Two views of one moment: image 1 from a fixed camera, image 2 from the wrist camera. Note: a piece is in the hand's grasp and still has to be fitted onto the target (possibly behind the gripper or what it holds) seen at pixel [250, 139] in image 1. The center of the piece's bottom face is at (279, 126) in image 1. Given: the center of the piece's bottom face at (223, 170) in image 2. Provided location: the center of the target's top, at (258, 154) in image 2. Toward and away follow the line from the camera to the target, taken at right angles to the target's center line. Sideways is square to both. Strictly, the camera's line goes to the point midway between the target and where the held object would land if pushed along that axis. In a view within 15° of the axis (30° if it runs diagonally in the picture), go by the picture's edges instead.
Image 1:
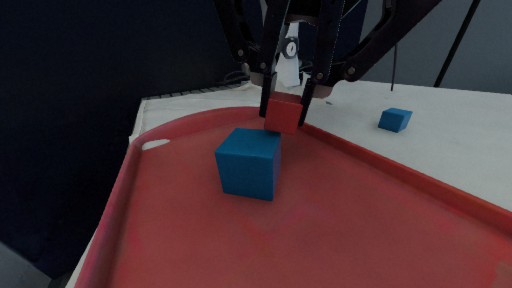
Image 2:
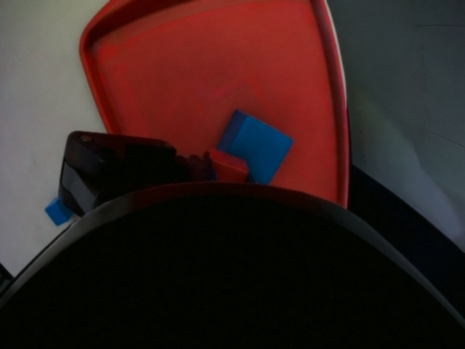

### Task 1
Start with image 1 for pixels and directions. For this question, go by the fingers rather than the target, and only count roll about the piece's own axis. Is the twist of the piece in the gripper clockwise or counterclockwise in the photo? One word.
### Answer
counterclockwise

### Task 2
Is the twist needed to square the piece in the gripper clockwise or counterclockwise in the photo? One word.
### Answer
clockwise

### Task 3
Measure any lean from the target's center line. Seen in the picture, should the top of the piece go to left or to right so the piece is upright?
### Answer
left

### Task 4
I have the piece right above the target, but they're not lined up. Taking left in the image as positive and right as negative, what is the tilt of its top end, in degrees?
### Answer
-11°

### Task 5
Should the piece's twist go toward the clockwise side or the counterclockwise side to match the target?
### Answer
clockwise

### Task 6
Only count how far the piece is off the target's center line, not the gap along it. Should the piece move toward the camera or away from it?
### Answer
toward

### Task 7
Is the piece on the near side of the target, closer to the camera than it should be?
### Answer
No

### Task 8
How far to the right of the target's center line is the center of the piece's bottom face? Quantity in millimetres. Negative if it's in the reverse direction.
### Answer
28
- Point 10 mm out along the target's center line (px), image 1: (249, 129)
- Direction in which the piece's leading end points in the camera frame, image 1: [-0.12, 0.83, 0.55]
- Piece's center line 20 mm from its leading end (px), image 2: (222, 178)
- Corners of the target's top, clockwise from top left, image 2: (247, 115), (294, 140), (267, 187), (220, 168)
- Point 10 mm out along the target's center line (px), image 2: (262, 158)
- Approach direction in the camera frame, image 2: [-0.18, -0.42, 0.89]
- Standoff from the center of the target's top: 5 mm
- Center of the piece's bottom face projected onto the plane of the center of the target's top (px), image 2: (222, 167)
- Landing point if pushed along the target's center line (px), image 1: (279, 130)
